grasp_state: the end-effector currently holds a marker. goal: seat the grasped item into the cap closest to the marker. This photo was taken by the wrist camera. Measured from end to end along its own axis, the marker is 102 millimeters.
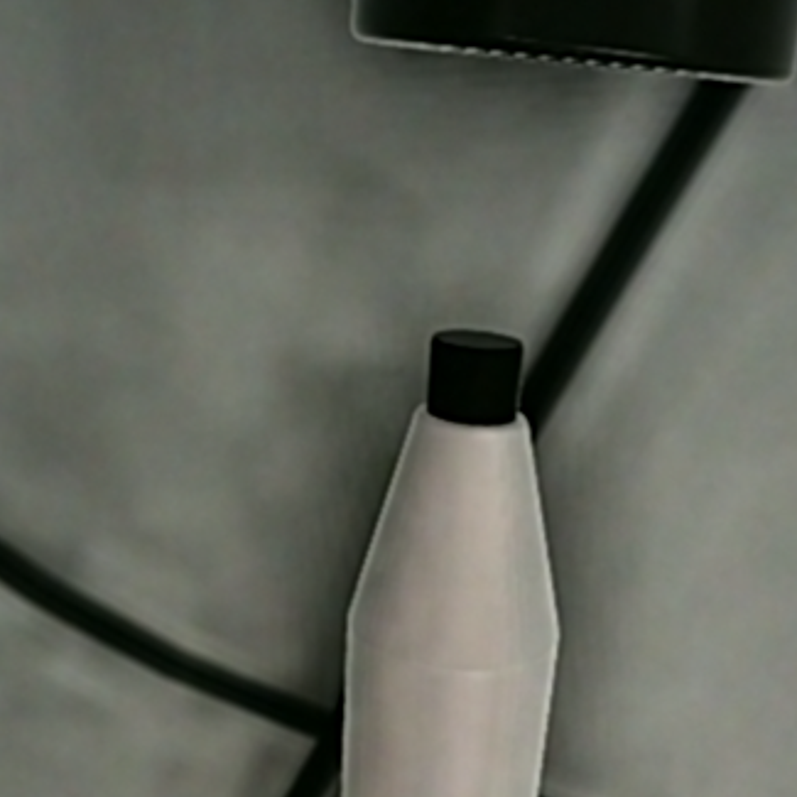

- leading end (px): [478, 338]
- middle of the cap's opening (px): [571, 62]
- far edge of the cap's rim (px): [567, 63]
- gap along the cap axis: 10.4 mm
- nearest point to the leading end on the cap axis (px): [539, 353]
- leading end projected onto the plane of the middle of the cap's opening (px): [501, 55]

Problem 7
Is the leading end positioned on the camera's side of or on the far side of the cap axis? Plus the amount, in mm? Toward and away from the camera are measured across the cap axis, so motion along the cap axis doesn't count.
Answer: Can't tell exactly from this view: somewhere between 6.0 mm to the camera's side and 7.0 mm to the far side. I'd look again from closer, or from another side.
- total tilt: 0.9 deg
